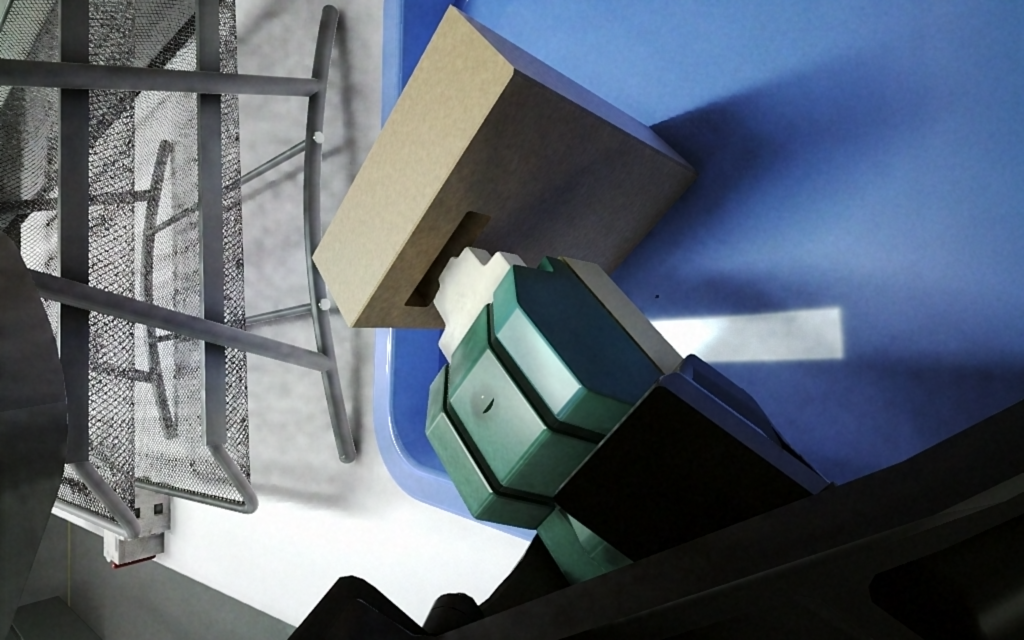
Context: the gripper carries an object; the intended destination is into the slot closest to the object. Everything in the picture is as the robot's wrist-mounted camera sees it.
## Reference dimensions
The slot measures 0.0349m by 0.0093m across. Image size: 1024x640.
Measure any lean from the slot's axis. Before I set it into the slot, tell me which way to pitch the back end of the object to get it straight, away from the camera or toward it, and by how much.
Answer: Away from the camera by 5°
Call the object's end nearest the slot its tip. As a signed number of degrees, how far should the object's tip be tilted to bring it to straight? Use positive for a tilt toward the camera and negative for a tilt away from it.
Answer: +5°
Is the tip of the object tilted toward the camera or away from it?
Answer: away
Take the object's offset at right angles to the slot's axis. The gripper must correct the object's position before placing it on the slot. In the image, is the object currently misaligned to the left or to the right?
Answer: To the right
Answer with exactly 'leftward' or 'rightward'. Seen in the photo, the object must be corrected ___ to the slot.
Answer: leftward
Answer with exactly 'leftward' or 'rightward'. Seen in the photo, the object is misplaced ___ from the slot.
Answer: rightward
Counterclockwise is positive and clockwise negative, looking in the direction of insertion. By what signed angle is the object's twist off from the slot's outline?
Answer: +2°
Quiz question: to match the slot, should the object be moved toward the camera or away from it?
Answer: Toward it
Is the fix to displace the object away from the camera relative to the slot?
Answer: No
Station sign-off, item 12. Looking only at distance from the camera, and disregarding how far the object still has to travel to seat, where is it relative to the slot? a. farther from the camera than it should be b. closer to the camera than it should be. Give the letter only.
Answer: a
